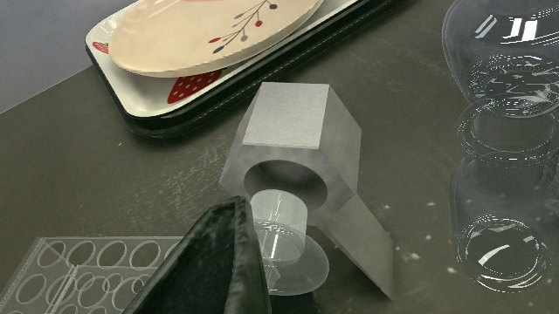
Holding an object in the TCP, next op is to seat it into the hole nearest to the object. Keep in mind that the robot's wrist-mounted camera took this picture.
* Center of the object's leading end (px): (278, 208)
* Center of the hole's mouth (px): (285, 188)
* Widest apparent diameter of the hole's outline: 85 px
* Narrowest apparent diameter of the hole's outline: 52 px
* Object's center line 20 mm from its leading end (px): (266, 259)
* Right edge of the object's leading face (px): (307, 215)
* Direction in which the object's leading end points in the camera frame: [0.19, -0.71, 0.68]
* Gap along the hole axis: 1 mm
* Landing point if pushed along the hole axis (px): (279, 206)

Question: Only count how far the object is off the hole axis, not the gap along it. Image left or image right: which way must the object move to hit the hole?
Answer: Image right

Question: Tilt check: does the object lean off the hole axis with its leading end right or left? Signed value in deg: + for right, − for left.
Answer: 1

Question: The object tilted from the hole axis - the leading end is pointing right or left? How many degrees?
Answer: Right, 1°

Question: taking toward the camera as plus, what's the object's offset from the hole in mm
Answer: -10 mm

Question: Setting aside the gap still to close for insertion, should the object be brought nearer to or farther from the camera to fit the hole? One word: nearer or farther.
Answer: nearer
